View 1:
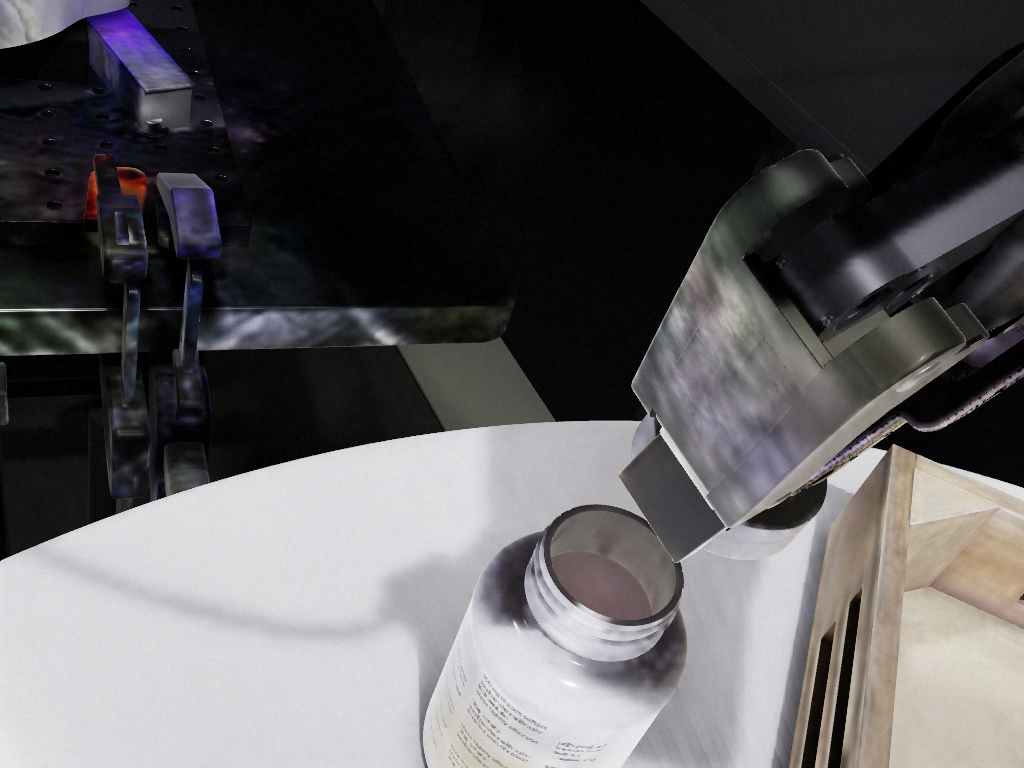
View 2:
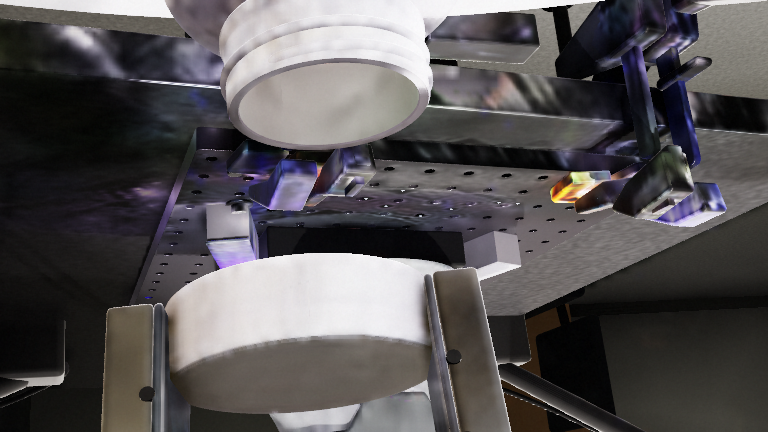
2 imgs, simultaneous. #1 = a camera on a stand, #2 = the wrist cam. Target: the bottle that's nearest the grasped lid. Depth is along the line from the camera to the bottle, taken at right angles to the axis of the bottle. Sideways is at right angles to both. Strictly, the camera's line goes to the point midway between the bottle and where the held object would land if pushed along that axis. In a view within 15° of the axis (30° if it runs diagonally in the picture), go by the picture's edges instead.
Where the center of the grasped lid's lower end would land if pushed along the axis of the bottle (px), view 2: (283, 90)
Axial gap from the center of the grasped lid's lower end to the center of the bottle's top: 36 mm
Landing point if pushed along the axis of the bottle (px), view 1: (658, 575)
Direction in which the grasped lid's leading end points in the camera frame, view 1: [-0.32, 0.62, 0.72]
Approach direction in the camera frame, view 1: [-0.25, 0.70, 0.67]
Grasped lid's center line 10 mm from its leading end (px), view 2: (306, 371)
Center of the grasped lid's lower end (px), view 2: (301, 306)
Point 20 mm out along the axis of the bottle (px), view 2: (341, 217)
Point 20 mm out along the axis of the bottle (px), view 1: (642, 510)
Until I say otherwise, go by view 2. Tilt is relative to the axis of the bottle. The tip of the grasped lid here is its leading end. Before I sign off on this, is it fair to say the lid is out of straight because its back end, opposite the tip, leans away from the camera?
No
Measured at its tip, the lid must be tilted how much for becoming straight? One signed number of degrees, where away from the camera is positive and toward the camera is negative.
-6°
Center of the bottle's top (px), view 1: (614, 562)
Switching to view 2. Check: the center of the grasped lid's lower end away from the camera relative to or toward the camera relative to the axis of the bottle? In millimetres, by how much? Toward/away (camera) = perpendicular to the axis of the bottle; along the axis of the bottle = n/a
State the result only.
8 mm toward
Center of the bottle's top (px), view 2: (329, 108)
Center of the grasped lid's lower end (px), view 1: (717, 477)
